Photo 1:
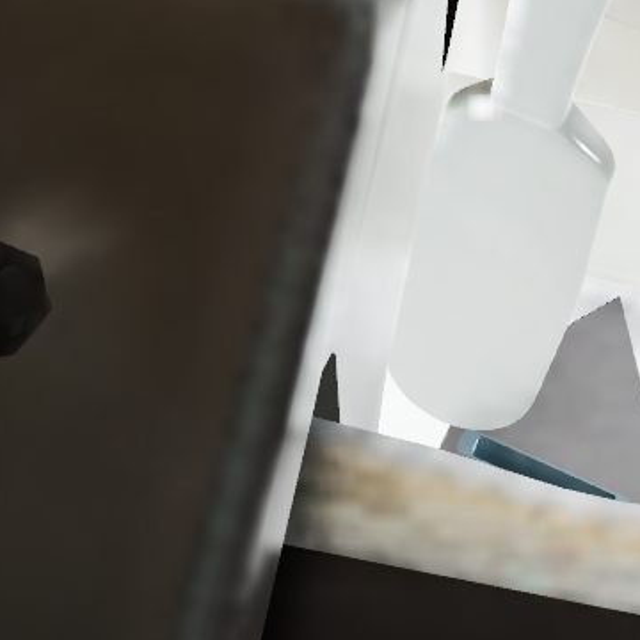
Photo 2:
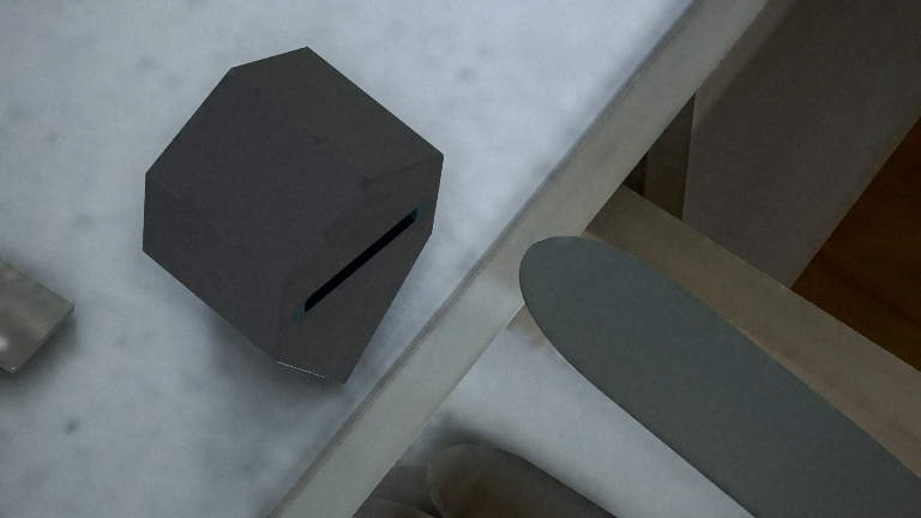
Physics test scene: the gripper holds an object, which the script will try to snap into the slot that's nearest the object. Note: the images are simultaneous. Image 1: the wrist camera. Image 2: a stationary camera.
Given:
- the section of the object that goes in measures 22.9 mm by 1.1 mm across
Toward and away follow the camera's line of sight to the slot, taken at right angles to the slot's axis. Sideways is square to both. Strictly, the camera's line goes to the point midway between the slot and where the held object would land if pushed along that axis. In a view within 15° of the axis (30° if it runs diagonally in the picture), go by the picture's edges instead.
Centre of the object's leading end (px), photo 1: (444, 419)
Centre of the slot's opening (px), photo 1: (544, 475)
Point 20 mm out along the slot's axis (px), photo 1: (562, 440)
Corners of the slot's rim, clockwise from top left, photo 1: (479, 434), (618, 496), (609, 517), (469, 454)
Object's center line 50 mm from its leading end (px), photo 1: (483, 297)
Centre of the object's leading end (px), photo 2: (530, 247)
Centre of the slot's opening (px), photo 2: (361, 259)
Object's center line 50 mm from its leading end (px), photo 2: (774, 446)
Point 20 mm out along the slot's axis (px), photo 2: (455, 336)
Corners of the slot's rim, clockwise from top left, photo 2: (305, 300), (418, 206), (416, 220), (303, 314)
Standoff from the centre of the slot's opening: 18.5 mm
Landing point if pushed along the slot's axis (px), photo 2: (443, 177)
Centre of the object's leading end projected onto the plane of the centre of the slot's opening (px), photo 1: (434, 453)
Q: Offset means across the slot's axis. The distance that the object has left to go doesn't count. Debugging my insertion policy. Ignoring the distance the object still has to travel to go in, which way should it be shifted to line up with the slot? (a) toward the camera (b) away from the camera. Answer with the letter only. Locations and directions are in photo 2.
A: a
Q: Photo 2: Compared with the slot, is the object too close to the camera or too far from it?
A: Too far
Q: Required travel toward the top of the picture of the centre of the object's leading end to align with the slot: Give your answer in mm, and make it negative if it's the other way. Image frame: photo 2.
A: -18.0
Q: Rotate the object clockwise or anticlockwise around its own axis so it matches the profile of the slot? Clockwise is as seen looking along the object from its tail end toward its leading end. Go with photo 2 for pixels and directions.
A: Clockwise
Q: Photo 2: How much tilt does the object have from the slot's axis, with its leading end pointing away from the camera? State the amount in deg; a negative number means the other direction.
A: 0
